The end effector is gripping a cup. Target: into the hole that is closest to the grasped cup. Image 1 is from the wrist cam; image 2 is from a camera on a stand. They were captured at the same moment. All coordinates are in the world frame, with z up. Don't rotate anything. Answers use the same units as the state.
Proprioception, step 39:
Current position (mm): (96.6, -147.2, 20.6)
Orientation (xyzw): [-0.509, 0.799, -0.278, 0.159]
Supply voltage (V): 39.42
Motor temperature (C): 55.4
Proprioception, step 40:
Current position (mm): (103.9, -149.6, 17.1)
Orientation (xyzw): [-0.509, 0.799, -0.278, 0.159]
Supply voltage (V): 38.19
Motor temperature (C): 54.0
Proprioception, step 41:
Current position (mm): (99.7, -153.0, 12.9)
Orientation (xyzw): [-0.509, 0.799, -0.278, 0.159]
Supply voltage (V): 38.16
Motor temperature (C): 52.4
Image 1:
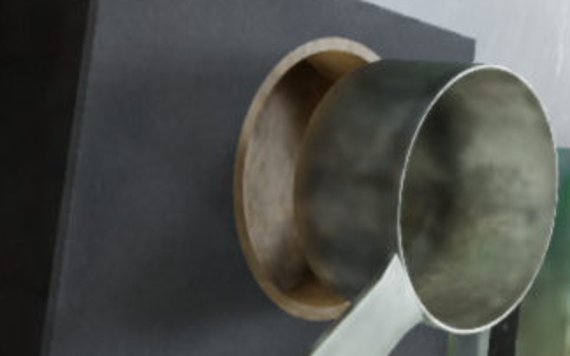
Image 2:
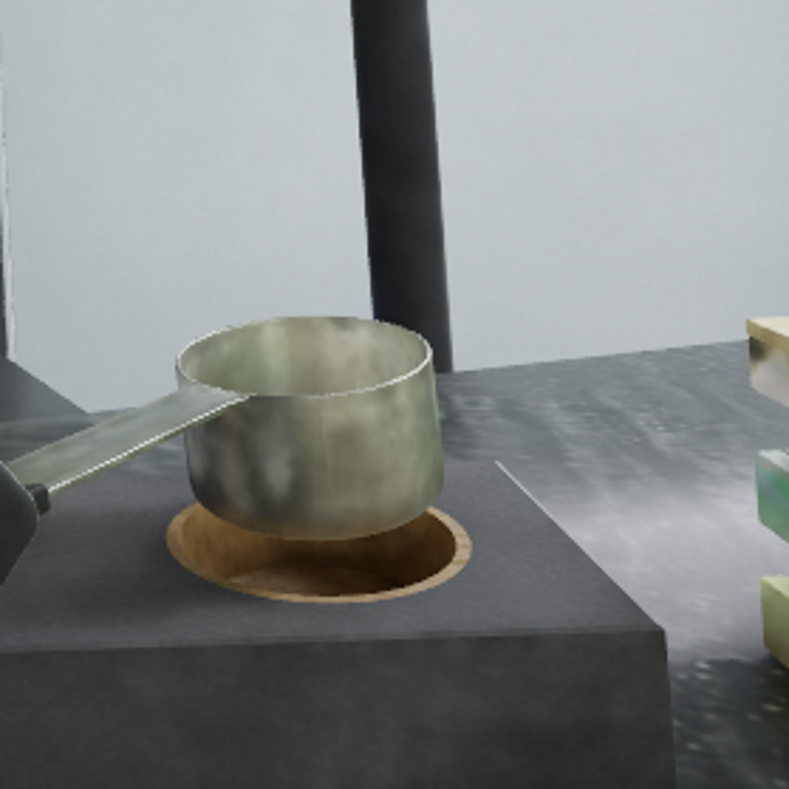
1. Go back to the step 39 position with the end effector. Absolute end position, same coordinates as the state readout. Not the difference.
(96.6, -147.2, 20.6)

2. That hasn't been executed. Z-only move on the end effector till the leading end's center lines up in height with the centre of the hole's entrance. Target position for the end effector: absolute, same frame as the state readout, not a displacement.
(99.7, -153.0, 5.3)

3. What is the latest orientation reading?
[-0.509, 0.799, -0.278, 0.159]
